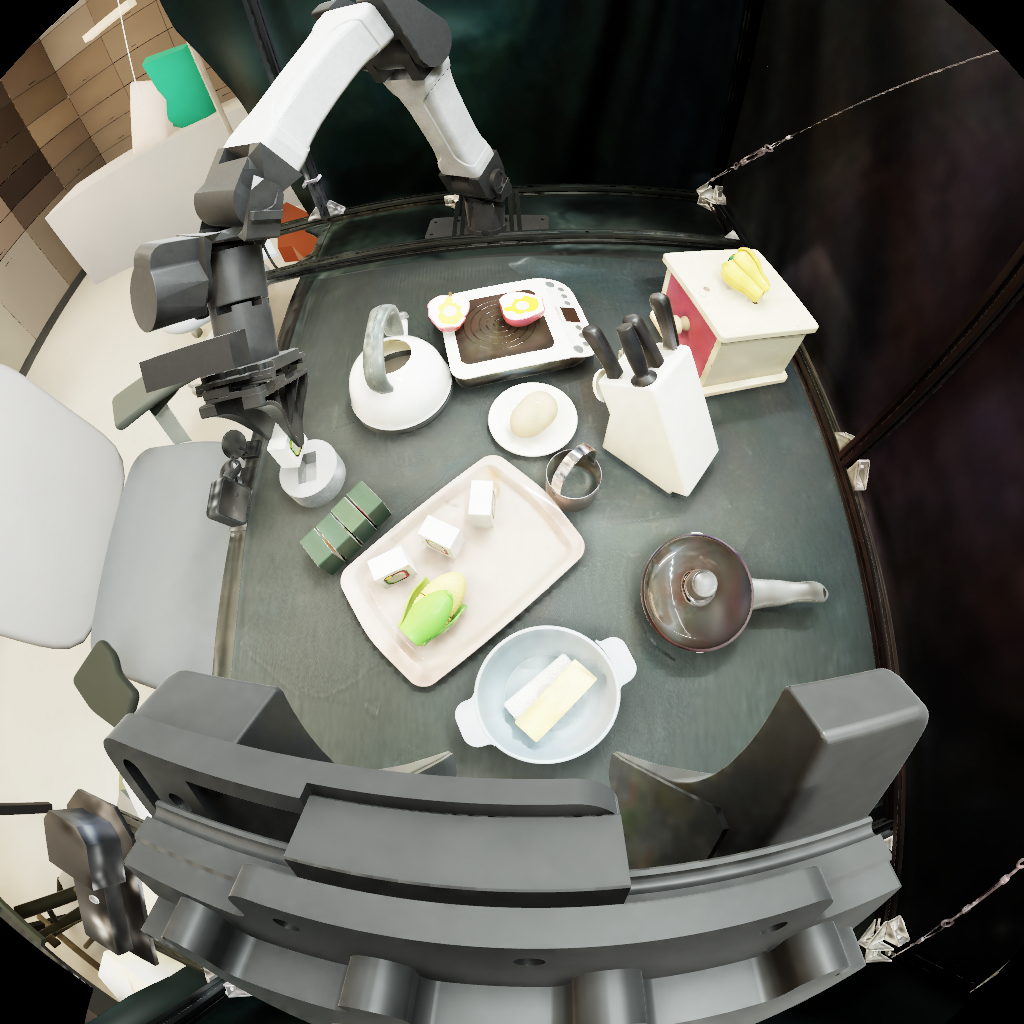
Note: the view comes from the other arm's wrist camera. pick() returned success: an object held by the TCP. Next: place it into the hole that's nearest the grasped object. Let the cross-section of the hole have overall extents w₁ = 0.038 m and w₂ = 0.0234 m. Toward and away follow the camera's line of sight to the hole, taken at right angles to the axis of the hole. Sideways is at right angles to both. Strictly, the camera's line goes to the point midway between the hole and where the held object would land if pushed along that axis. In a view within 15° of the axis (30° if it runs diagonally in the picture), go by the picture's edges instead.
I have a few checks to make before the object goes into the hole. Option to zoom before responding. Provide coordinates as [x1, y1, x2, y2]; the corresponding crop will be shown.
[240, 410, 340, 510]
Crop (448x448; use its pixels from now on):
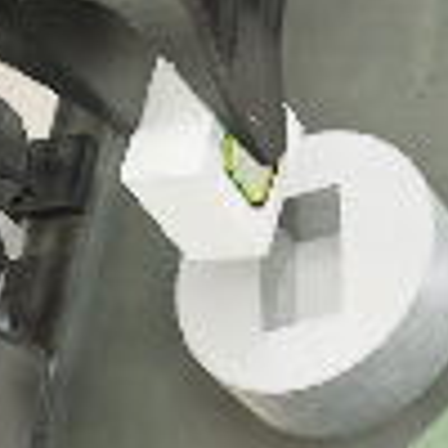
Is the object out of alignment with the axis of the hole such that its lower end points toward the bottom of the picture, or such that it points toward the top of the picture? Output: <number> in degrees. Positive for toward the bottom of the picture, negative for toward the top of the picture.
2.8
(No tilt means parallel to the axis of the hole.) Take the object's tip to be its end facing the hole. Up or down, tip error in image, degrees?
Down 2.8°
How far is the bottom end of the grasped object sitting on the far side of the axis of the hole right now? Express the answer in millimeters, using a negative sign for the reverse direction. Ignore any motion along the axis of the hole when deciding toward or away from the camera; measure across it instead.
0
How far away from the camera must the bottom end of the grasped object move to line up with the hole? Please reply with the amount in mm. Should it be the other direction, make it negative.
0
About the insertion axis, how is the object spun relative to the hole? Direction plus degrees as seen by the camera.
CW 13.7°
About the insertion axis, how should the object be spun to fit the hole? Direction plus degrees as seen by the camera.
CCW 13.7°
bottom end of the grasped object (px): (247, 194)
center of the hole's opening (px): (300, 257)
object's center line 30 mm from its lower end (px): (192, 122)
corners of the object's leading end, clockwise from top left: (229, 134), (302, 128), (266, 258), (191, 261)
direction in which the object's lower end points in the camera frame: [0.05, 0.44, 0.90]
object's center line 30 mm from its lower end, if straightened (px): (190, 130)
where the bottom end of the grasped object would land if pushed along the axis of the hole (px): (300, 254)
